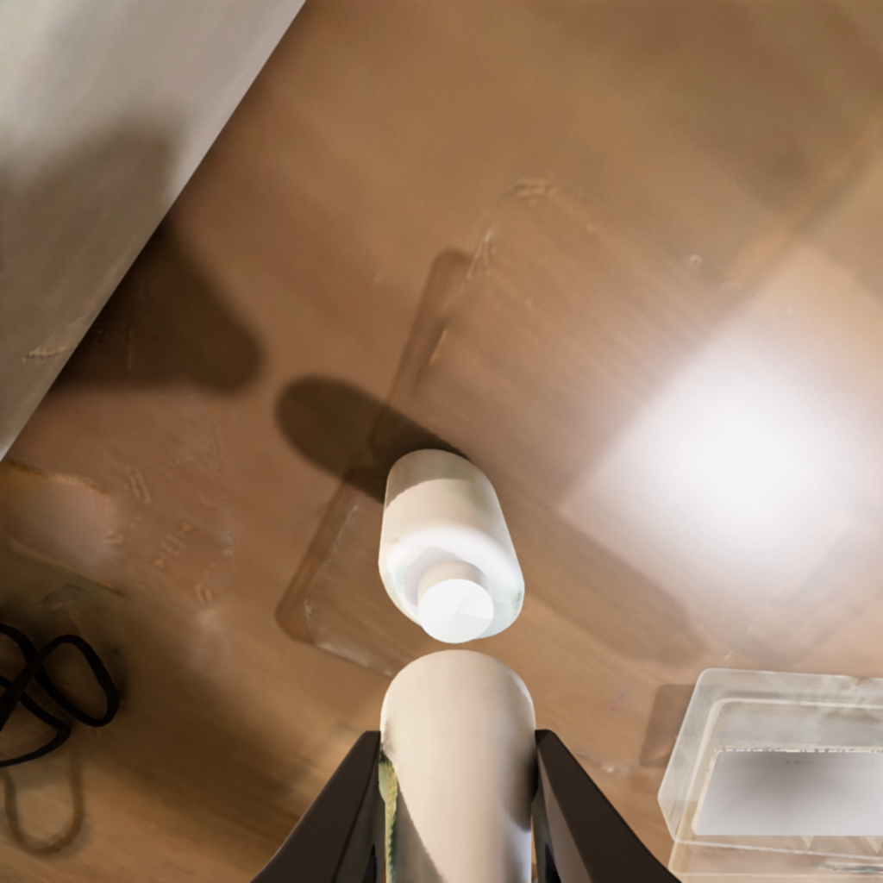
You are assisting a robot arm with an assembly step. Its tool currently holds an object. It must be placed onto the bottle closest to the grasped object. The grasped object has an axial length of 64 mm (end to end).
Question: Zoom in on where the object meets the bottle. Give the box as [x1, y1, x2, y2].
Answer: [260, 450, 680, 870]
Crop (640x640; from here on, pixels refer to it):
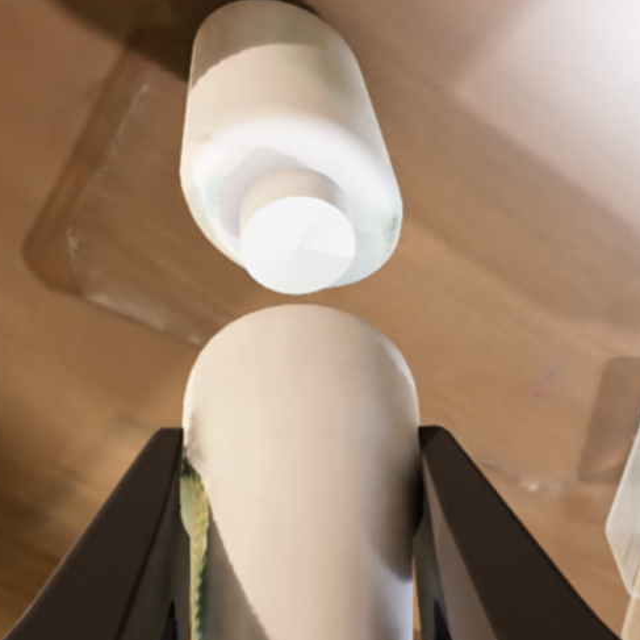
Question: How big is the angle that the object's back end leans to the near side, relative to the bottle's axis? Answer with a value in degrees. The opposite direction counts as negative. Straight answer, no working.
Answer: 0
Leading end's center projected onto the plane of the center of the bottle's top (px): (286, 229)
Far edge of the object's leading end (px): (310, 484)
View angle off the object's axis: 42 degrees
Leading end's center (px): (301, 395)
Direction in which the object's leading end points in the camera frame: [0.03, -0.33, 0.94]
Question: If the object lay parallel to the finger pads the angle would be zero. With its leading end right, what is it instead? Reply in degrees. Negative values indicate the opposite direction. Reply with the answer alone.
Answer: 1
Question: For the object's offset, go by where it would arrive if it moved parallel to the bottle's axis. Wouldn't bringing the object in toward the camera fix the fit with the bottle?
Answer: No
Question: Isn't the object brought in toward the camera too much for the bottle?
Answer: Yes
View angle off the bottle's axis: 33 degrees
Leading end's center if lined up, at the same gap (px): (316, 416)
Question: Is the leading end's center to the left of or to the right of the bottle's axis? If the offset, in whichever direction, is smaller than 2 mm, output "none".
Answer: none
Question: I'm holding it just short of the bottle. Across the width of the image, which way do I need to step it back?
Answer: To the right.
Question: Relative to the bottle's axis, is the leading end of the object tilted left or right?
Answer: Right
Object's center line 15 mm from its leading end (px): (300, 511)
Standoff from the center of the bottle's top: 32.2 mm
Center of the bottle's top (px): (298, 246)
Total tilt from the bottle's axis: 4 degrees
